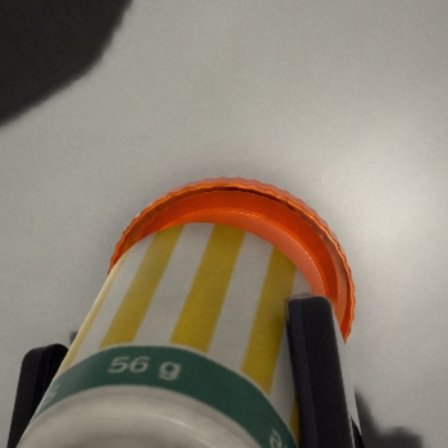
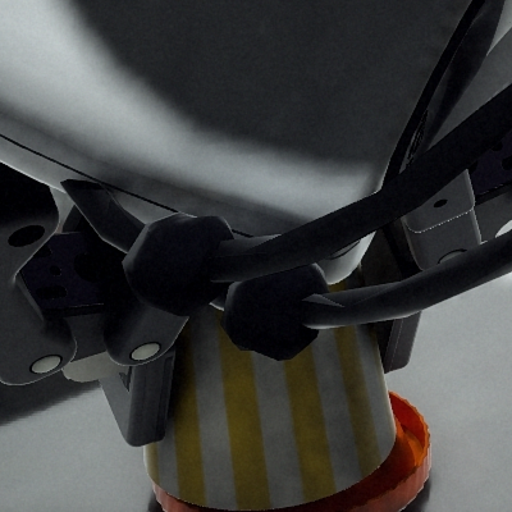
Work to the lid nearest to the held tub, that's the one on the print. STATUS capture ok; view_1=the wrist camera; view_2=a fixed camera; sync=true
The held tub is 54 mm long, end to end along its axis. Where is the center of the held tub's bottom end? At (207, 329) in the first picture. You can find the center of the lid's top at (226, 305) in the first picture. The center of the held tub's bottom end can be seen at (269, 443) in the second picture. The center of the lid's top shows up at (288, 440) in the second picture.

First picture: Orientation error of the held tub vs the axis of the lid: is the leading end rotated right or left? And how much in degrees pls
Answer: 1.8° right
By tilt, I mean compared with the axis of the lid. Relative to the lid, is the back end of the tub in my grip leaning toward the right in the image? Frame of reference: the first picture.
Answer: No
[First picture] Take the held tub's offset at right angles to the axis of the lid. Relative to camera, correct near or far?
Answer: Near
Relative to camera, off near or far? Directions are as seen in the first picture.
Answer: Far
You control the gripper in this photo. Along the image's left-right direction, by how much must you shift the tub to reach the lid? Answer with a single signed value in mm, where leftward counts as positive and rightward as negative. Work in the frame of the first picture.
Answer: -3 mm
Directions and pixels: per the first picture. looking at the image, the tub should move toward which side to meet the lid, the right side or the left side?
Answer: the right side
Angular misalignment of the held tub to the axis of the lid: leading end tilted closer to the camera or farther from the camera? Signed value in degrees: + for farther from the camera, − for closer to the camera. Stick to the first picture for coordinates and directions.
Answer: 0.8
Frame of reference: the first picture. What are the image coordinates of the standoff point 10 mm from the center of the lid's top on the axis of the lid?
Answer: (221, 329)
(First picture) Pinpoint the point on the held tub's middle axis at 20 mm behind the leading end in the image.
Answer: (189, 383)
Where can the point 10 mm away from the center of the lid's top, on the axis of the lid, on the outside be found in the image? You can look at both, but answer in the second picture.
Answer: (284, 393)
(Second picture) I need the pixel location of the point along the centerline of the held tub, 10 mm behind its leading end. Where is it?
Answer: (263, 395)
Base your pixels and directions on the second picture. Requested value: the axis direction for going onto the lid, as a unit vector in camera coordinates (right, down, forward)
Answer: [0.09, 0.89, 0.45]
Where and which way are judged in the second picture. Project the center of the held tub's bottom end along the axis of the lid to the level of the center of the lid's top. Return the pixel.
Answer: (270, 455)
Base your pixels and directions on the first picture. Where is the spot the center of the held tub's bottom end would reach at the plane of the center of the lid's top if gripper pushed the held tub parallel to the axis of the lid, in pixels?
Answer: (208, 323)
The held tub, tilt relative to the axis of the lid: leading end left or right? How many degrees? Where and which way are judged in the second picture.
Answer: 1.6° right
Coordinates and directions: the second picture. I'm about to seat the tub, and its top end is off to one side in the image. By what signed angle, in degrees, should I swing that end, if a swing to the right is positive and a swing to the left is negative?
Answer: 1.6°
